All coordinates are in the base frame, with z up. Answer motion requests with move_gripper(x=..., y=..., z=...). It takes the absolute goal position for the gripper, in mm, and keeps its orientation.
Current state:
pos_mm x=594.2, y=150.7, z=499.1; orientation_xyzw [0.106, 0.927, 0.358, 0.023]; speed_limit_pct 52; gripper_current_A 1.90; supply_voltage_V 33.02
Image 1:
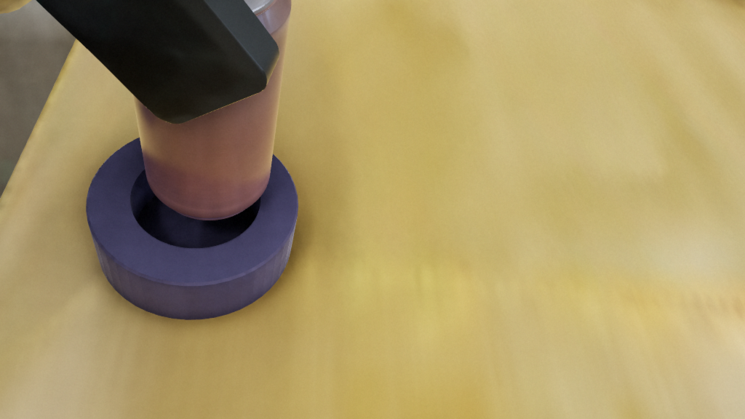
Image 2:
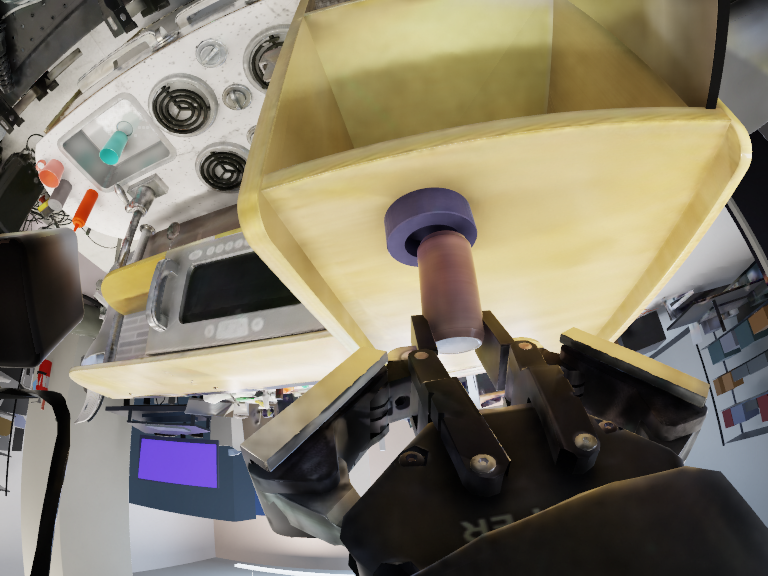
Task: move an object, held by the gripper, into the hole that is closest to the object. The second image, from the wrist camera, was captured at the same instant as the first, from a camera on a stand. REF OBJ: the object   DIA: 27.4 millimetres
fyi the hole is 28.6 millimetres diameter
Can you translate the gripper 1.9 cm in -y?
move_gripper(x=594.2, y=131.7, z=499.1)
